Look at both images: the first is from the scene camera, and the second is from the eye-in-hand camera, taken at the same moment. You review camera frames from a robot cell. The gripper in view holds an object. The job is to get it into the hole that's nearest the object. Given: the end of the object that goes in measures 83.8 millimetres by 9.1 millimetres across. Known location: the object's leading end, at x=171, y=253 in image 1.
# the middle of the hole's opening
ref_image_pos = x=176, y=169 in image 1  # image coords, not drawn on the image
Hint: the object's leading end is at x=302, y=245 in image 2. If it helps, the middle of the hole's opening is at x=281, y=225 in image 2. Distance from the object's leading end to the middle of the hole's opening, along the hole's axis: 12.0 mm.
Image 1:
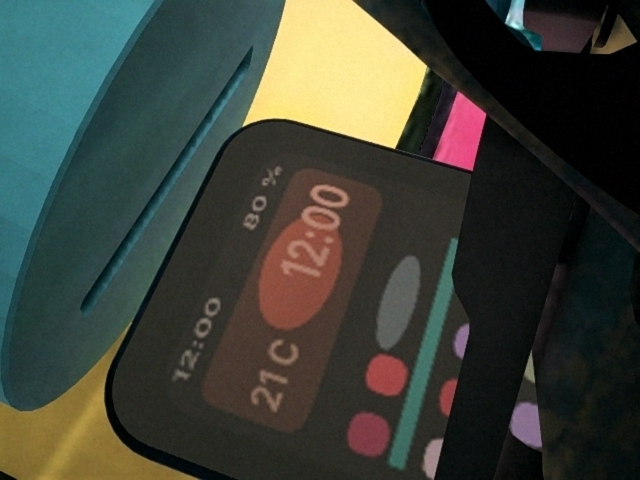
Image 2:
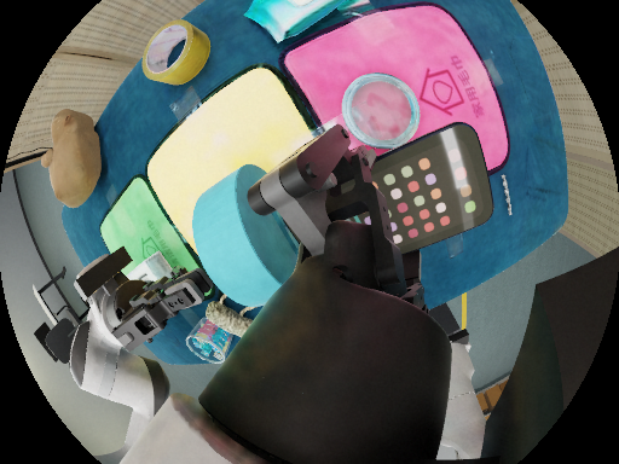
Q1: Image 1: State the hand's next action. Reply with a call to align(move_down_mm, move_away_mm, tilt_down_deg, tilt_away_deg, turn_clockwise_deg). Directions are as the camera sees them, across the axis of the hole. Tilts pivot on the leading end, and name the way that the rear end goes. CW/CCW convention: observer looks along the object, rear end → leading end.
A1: align(-18.8, 18.1, 9, 11, 1)
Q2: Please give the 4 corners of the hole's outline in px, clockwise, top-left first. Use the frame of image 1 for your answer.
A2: x=254, y=41, x=249, y=67, x=85, y=319, x=78, y=306
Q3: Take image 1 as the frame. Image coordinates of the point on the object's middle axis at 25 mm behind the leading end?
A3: x=274, y=286
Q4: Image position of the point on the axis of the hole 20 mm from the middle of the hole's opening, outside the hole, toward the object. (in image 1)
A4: x=246, y=204
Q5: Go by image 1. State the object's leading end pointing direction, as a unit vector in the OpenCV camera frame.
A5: [-0.95, -0.29, 0.15]
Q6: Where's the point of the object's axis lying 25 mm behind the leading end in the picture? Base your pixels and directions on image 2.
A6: x=324, y=236
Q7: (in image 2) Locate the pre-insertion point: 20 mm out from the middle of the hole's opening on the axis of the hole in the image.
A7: x=299, y=216
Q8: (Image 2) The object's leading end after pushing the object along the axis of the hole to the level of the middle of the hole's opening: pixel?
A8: x=291, y=250
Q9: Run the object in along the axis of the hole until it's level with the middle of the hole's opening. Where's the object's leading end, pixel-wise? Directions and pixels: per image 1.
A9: x=124, y=229
